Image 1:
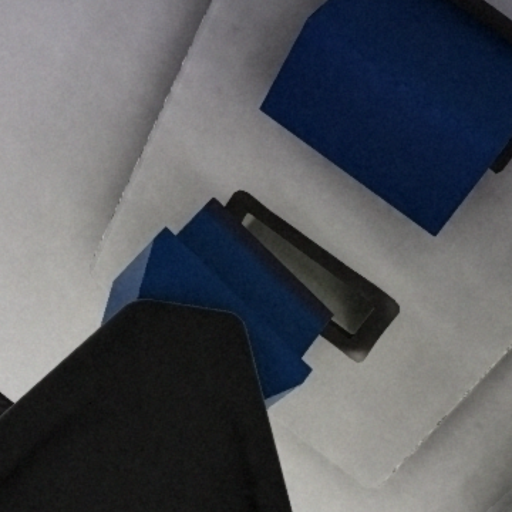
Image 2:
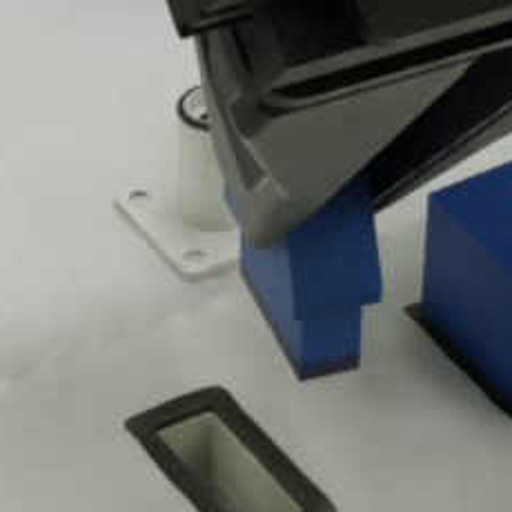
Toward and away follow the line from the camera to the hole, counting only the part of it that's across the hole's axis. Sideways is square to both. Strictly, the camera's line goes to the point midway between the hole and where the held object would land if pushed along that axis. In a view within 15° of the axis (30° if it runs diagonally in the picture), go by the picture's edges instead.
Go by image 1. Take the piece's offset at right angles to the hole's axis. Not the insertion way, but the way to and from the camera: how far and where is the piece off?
10 mm too close to the camera
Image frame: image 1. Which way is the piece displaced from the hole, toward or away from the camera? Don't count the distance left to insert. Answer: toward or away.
toward
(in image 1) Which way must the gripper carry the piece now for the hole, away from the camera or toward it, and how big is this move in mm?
Away from the camera, 10 mm.
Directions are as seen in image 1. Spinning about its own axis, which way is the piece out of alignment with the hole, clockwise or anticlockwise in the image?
It's out clockwise.
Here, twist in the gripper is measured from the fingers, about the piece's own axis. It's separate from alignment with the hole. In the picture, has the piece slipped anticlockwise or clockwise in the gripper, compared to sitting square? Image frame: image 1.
clockwise
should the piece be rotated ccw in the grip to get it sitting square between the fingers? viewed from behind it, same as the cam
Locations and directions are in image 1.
yes
